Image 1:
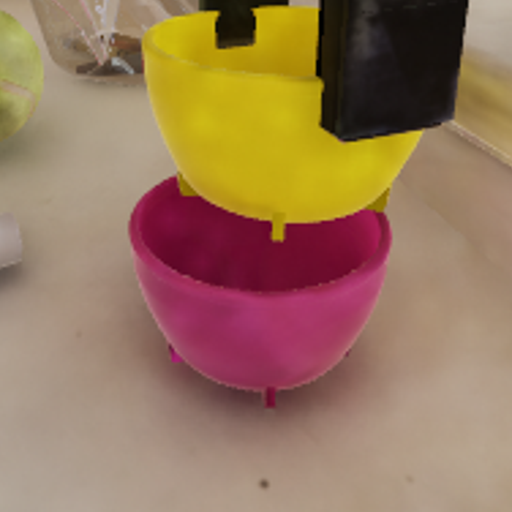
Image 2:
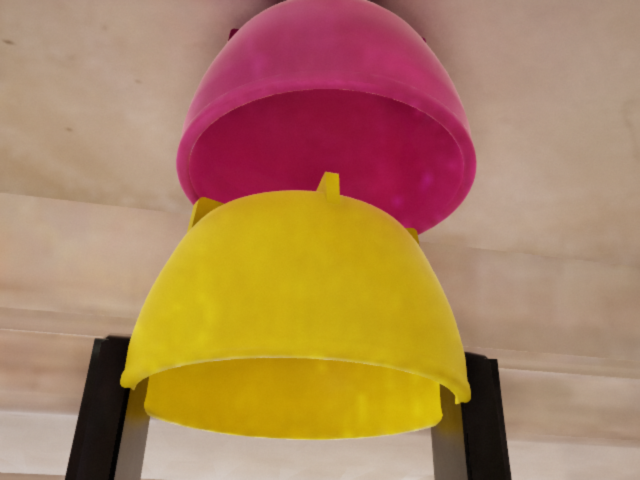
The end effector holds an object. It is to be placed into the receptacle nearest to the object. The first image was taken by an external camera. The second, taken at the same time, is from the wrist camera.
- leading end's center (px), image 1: (280, 186)
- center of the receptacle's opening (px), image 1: (256, 215)
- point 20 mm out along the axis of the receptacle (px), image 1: (256, 135)
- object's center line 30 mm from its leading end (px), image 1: (287, 55)
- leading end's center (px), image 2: (302, 231)
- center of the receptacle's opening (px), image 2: (325, 184)
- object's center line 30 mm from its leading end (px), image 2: (296, 381)
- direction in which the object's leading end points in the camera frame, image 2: [0.02, -0.88, 0.47]
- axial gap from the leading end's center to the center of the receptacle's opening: 0.89 cm
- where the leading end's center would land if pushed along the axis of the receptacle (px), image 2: (303, 194)
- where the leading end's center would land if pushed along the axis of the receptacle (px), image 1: (280, 221)
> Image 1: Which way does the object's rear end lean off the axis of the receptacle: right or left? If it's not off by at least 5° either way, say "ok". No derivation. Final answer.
ok
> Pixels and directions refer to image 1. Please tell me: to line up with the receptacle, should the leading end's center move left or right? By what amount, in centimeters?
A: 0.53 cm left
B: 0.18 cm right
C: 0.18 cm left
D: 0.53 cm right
A
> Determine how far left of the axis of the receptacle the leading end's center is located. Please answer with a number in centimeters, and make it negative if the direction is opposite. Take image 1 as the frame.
-0.53
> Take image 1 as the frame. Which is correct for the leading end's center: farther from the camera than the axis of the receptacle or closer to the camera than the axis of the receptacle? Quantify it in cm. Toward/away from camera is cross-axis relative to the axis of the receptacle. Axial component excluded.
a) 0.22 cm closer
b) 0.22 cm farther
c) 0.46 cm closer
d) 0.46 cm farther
a
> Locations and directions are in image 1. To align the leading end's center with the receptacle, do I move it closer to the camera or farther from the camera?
farther
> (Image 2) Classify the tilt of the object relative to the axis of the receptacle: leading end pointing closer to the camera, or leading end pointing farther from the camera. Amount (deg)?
closer, 1°
